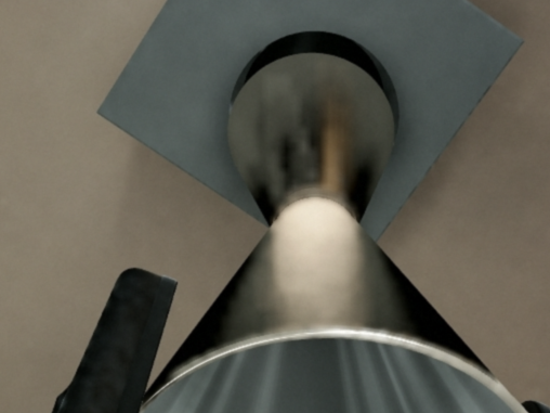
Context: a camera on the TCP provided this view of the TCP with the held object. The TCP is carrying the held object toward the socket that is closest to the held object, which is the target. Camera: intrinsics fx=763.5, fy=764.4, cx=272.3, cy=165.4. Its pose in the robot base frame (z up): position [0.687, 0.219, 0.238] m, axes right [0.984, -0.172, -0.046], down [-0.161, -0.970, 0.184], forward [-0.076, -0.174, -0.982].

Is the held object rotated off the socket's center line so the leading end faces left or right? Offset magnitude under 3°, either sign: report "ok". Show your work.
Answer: Leading end at (310, 133)
50 mm back along its center line: (314, 229)
If it were straight, that would be at (311, 174)
The difference has a component of 3.8 px right
At about 5.68 px/mm, that's 3.8 / 5.68 = 0.7 mm
Its rear end leans asin(0.7 / 50) = 1° that way, so its leading end points left
Final answer: ok

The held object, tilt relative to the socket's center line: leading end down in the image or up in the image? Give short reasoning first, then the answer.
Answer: Leading end at (310, 133)
50 mm back along its center line: (314, 229)
If it were straight, that would be at (311, 174)
The difference has a component of 56.0 px down in the image
At about 5.53 px/mm, that's 56.0 / 5.53 = 10.1 mm
Its rear end leans asin(10.1 / 50) = 12° that way, so its leading end points up in the image
Final answer: Up

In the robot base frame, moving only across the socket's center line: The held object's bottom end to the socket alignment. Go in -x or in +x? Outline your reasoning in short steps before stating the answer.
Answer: Move right ≈ 0.7 mm, along [0.99, -0.17, 0.00]
Move down in the image ≈ -3.4 mm, along [-0.17, -0.99, 0.00]
x: 0.7 × 0.99 + -3.4 × -0.17 = 1.3 mm
Final answer: +x

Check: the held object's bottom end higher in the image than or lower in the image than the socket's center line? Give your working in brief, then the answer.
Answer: Leading end at (310, 133), socket at (313, 117)
Gap along the axis ≈ 4.7 mm
Pushed straight in, it lands at (310, 130)
Its miss has a component of 13.7 px down in the image
Scale that way ≈ 4.07 px/mm
Offset = 13.7 / 4.07 = 3.4 mm
Final answer: Lower

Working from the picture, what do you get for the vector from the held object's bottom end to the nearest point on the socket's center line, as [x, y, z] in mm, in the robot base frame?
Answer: [1.3, 3.2, 0.0]

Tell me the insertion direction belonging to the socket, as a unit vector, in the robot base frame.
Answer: [0.00, 0.00, -1.00]

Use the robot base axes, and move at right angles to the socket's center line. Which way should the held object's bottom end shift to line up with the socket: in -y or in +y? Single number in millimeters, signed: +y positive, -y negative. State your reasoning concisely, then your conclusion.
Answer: Move right ≈ 0.7 mm, along [0.99, -0.17, 0.00]
Move down in the image ≈ -3.4 mm, along [-0.17, -0.99, 0.00]
y: 0.7 × -0.17 + -3.4 × -0.99 = 3.2 mm
Final answer: 3.2

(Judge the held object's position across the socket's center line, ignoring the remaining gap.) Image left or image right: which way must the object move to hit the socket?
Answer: Image right

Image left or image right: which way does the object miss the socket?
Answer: Image left

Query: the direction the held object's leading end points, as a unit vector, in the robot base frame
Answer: [0.02, 0.20, -0.98]

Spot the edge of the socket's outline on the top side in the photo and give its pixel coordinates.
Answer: (314, 31)

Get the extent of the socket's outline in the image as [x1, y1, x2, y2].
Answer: [229, 31, 398, 199]

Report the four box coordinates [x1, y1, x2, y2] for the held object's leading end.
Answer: [228, 52, 394, 208]

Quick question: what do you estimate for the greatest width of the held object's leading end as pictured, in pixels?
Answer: 166 px

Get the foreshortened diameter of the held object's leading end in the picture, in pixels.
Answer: 155 px

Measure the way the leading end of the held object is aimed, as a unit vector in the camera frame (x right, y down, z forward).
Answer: [0.03, -0.38, 0.92]
